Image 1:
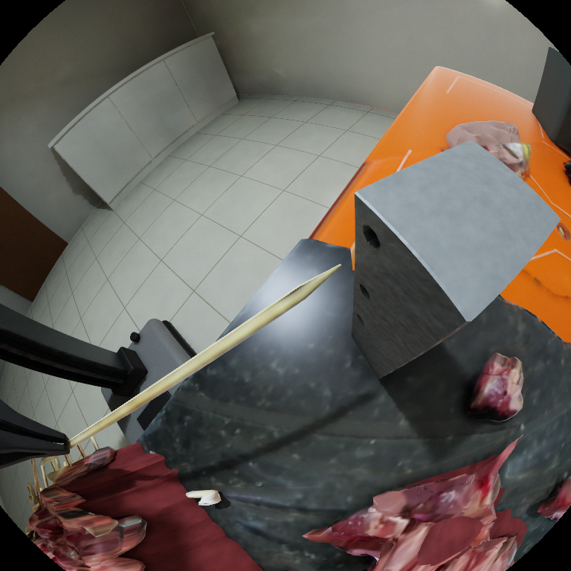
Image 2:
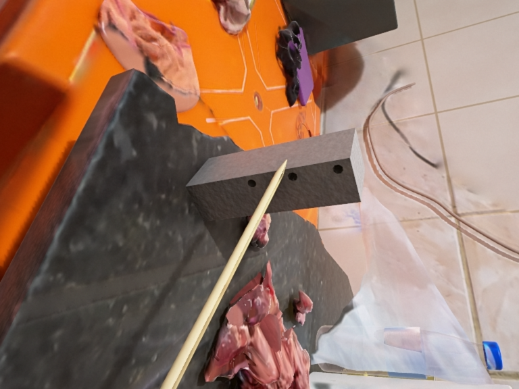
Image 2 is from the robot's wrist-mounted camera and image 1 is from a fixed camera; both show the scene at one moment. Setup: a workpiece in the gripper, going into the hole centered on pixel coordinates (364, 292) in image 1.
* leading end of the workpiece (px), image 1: (340, 264)
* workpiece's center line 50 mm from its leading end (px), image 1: (219, 348)
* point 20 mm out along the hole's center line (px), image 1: (310, 325)
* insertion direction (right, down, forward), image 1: [0.87, -0.50, 0.01]
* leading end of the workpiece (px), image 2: (286, 160)
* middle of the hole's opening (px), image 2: (292, 176)
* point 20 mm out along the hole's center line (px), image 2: (285, 194)
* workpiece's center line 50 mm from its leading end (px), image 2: (259, 212)
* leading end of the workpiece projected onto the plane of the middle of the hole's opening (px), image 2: (286, 159)
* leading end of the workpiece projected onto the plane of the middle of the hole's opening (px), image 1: (343, 263)
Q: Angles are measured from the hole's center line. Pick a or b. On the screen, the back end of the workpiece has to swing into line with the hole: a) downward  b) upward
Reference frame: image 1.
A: b
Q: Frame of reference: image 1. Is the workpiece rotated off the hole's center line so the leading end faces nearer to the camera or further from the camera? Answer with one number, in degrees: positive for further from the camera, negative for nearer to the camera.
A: -3
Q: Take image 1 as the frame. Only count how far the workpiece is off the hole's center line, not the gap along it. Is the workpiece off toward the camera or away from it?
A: away
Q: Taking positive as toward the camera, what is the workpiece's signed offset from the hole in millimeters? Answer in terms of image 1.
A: -4.6 mm
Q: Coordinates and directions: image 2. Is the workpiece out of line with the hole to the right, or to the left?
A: left
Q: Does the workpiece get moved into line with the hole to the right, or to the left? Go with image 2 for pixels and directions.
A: right
